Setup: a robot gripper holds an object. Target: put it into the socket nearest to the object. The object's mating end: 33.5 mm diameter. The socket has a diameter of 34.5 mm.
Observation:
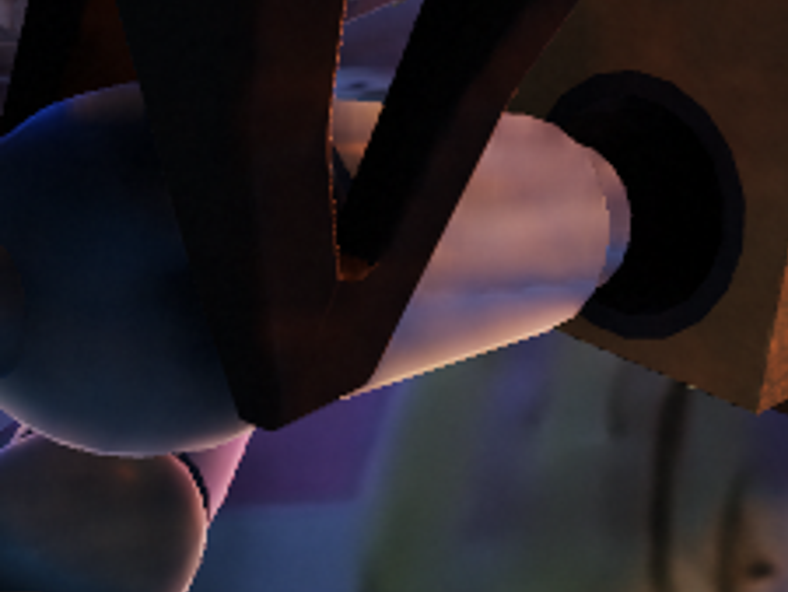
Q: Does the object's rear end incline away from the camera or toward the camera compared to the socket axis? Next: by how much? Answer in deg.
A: Toward, 1 degree
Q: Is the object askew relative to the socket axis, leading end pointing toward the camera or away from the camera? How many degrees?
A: Away, 1 degree
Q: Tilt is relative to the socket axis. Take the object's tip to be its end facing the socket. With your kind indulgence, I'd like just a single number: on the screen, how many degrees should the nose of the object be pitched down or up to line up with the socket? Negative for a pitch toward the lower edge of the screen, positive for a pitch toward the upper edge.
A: +4°
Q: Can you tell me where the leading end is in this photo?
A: (569, 218)
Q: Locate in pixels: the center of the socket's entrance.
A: (629, 206)
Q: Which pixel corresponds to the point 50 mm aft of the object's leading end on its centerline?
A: (268, 254)
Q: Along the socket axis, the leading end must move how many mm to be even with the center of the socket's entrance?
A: 14 mm
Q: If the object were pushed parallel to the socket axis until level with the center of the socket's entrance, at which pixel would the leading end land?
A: (631, 205)
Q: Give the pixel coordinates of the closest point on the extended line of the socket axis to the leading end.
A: (567, 219)
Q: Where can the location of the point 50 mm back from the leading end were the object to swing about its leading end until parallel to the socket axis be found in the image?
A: (267, 284)
